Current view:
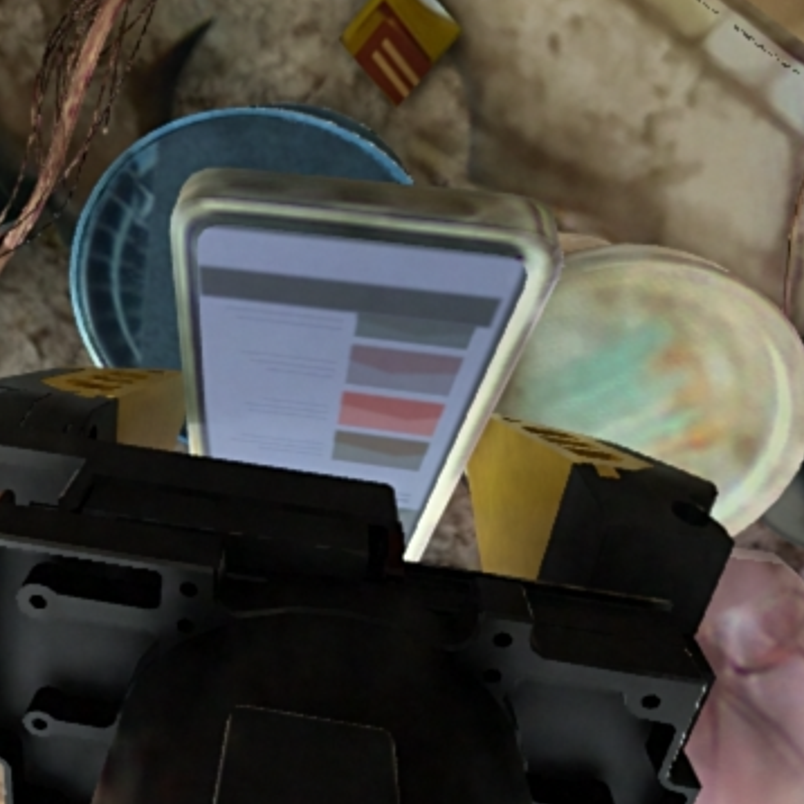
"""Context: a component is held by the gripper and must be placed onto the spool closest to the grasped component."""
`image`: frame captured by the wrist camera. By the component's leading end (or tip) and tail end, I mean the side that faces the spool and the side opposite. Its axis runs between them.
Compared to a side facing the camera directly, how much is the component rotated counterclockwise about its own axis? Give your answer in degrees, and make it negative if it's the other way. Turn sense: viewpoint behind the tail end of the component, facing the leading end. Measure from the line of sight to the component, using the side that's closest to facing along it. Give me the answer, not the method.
-2
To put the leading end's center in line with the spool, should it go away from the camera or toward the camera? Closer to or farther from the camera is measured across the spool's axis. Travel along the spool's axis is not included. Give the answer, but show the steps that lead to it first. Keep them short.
Leading end at (326, 407), spool at (255, 299)
Gap along the axis ≈ 40.4 mm
Pushed straight on, it lands at (330, 347)
Its miss has a component of 31.3 px away from the camera
Scale that way ≈ 2.6 px/mm
Offset = 31.3 / 2.6 = 12.0 mm
Final answer: Toward
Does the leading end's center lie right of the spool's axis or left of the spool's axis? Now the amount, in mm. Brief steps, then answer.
Leading end at (326, 407), spool at (255, 299)
Gap along the axis ≈ 40.4 mm
Pushed straight on, it lands at (330, 347)
Its miss has a component of 84.2 px right
Scale that way ≈ 2.85 px/mm
Offset = 84.2 / 2.85 = 29.5 mm
Final answer: 29.5 mm right
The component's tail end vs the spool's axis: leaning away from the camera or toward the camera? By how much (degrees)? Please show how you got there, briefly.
If it were straight, the component would be seen about 31° from end-on
It's seen about 58° from end-on
Its tail end leans 58 - 31 = 27° away from the camera, so its leading end points toward the camera
Final answer: 27° away
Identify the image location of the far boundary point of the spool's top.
(226, 448)
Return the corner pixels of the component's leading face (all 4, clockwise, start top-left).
(165, 156), (569, 201), (410, 540), (206, 510)
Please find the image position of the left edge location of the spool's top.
(79, 260)
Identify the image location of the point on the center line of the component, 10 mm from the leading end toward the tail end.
(323, 437)
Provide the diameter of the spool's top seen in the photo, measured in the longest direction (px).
363
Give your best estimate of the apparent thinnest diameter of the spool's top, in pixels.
331
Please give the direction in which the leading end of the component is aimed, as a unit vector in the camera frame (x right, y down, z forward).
[0.14, -0.72, 0.68]
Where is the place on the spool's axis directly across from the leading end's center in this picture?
(235, 350)
